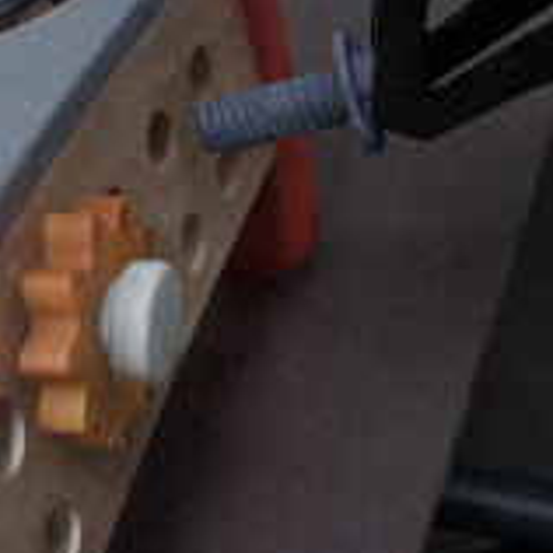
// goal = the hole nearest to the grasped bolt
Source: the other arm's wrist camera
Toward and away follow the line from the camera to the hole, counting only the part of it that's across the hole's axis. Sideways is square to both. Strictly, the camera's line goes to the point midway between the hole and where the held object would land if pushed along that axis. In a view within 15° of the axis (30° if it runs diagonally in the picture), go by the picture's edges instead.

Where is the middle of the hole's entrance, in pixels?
[161, 141]

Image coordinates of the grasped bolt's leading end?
[202, 129]

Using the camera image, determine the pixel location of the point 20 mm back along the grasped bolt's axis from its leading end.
[279, 108]

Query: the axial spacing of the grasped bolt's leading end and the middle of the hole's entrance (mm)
8.5

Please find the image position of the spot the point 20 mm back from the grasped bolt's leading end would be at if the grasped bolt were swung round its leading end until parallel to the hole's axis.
[281, 126]

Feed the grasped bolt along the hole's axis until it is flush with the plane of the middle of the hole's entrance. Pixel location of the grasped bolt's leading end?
[170, 131]

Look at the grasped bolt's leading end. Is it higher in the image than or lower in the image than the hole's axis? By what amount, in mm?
2.8 mm higher

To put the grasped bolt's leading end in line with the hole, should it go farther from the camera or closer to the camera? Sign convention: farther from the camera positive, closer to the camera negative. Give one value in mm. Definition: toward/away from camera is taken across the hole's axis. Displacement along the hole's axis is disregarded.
-5.9

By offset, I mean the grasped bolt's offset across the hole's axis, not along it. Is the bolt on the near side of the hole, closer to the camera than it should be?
No
